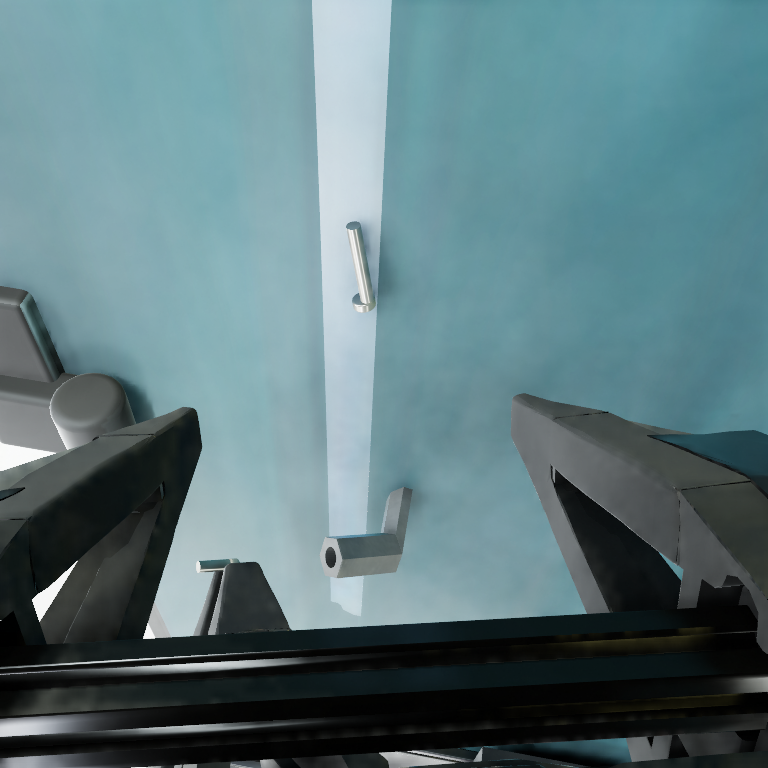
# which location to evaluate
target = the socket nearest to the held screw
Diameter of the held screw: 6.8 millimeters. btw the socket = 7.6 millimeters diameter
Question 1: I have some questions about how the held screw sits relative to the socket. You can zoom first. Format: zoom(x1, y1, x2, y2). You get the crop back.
zoom(140, 440, 380, 680)
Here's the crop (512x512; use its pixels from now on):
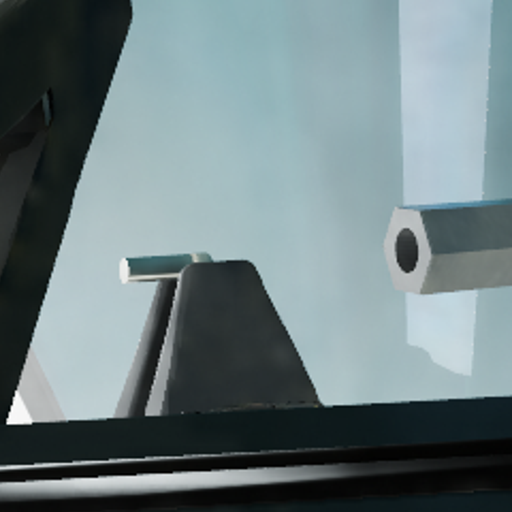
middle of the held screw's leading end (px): (208, 273)
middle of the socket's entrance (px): (406, 250)
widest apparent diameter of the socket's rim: 46 px
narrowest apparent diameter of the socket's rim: 23 px
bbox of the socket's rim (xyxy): [395, 227, 418, 273]
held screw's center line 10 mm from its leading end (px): (149, 277)
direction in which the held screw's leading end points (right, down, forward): [0.83, 0.07, 0.55]
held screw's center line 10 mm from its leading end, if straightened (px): (150, 278)
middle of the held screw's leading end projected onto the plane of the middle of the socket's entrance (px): (378, 258)

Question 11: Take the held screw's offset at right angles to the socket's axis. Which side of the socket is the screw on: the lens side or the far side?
the far side

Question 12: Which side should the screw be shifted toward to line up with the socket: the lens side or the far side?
the lens side

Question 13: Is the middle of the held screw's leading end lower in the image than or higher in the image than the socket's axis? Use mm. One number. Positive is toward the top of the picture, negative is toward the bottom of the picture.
-0.9
